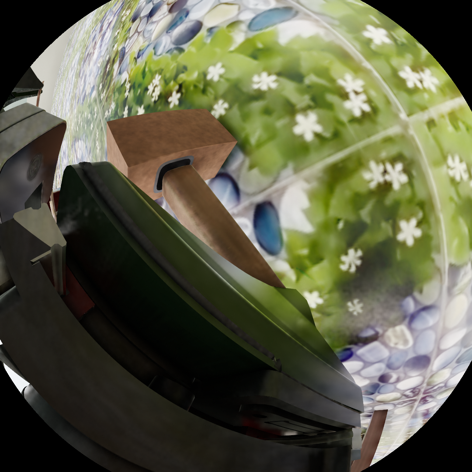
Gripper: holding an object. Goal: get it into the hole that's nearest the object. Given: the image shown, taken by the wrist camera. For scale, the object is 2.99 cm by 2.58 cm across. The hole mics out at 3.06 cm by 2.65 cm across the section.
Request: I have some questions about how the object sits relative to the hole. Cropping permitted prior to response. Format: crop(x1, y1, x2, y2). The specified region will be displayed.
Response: crop(80, 120, 260, 300)
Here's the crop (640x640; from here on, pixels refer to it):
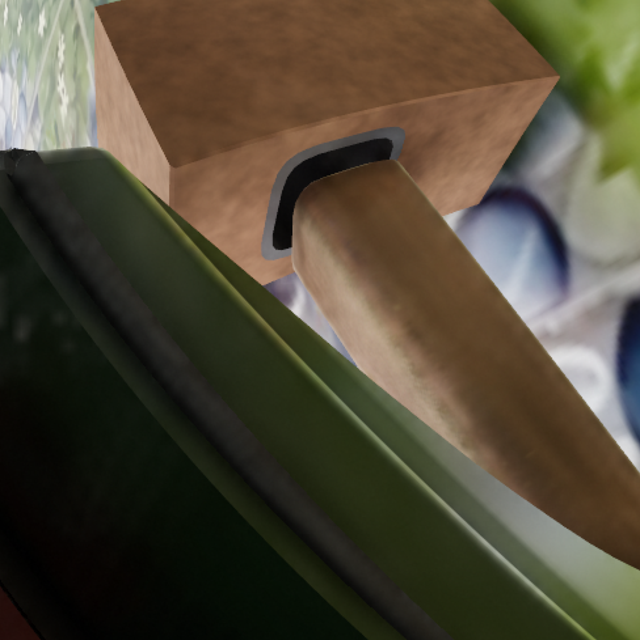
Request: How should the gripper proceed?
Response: Tilt the object's back end 7° away from the camera, pivoting on its leading end. Turn it 5° clockwise, as seen from its back end. Move the object 4 mm toward the camera. Then slide it straight in.
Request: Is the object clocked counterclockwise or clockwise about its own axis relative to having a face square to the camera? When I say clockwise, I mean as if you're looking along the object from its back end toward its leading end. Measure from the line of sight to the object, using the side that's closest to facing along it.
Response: Clockwise
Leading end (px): (339, 209)
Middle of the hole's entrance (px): (330, 195)
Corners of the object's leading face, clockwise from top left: (293, 182), (393, 150), (376, 232), (290, 265)
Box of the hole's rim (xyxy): [272, 138, 392, 249]
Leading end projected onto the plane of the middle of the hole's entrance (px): (335, 203)
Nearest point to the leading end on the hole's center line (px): (334, 201)
